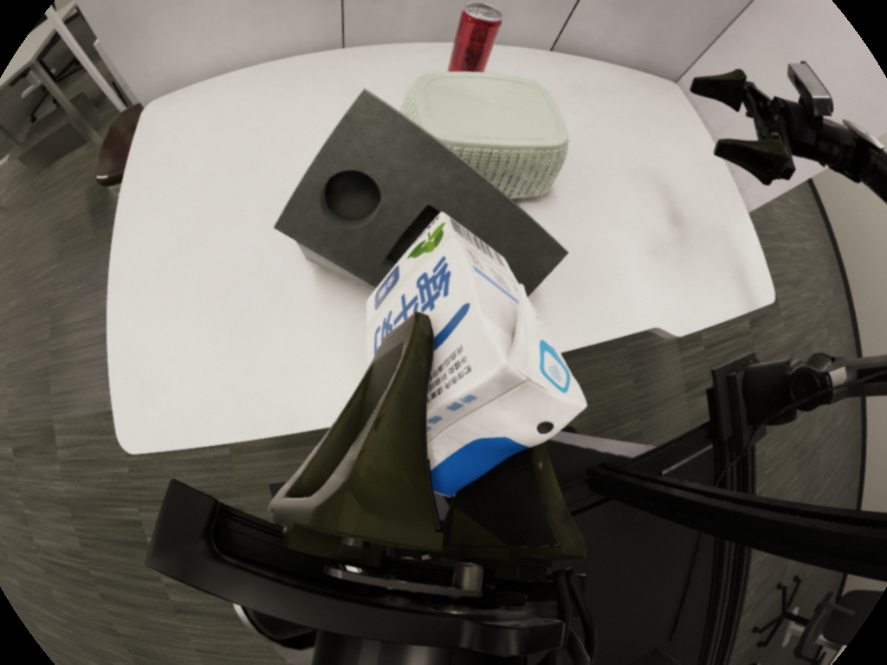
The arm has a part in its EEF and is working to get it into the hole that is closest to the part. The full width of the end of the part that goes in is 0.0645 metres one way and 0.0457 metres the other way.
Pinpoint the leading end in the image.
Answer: (433, 275)
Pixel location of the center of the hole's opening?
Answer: (425, 249)
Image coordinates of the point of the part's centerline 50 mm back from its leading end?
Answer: (444, 332)
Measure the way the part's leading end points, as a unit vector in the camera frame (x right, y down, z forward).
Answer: [-0.12, -0.61, 0.78]
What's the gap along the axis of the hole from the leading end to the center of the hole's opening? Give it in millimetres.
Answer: 104.4 mm
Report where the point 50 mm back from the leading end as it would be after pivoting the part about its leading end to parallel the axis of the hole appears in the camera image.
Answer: (449, 326)
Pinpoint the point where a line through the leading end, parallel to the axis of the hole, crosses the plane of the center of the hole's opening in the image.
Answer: (417, 221)
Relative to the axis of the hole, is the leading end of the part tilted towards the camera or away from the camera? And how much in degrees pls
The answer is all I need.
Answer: Towards, 3 degrees
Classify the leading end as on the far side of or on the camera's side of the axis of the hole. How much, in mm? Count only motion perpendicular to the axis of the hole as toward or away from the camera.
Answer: Camera's side, 25.9 mm
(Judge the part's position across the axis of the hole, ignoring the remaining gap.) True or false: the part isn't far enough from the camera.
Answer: True
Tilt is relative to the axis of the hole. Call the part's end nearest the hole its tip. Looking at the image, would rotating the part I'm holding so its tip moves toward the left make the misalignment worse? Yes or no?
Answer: No
